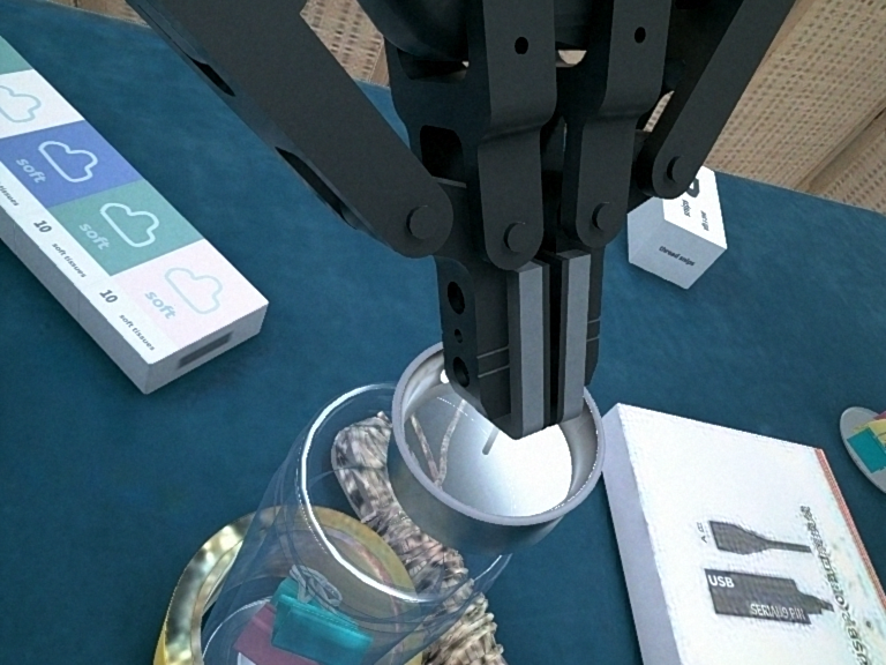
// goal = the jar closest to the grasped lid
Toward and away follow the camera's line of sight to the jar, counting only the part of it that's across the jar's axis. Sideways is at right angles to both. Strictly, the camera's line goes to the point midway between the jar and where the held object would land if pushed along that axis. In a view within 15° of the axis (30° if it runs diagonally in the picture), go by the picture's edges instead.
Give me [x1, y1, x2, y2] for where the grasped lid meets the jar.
[310, 185, 790, 665]
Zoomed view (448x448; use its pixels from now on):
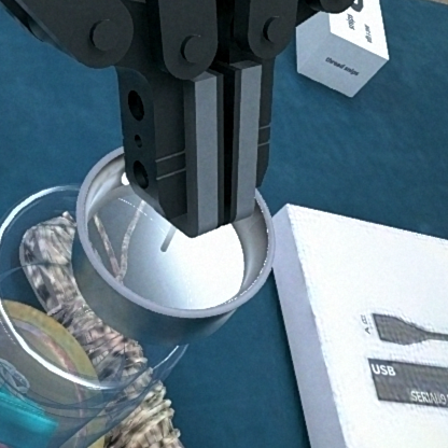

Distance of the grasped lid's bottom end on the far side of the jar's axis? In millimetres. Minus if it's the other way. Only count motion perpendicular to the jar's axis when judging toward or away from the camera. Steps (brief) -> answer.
Lower end at (157, 261), jar at (98, 276)
Gap along the axis ≈ 7.9 mm
Pushed straight in, it lands at (145, 274)
Its miss has a component of 32.9 px away from the camera
Scale that way ≈ 2.98 px/mm
Offset = 32.9 / 2.98 = 11.0 mm
Final answer: 11.0

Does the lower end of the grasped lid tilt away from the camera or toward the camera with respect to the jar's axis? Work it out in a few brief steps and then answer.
Lower end at (157, 261)
10 mm back along its center line: (166, 243)
If it were straight, that would be at (173, 243)
The difference has a component of 3.8 px toward the camera
At about 2.92 px/mm, that's 3.8 / 2.92 = 1.3 mm
Its tail end leans asin(1.3 / 10) = 7° that way, so its lower end points away from the camera
Final answer: Away

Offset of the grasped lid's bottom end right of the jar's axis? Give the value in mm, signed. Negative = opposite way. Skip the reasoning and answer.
9.8

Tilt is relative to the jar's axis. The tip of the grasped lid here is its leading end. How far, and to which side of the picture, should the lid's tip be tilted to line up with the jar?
9° to the left

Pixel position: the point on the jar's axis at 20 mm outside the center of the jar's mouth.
(126, 240)

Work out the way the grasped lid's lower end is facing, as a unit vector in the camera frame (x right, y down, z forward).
[-0.19, 0.63, 0.76]

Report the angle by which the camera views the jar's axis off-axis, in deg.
34
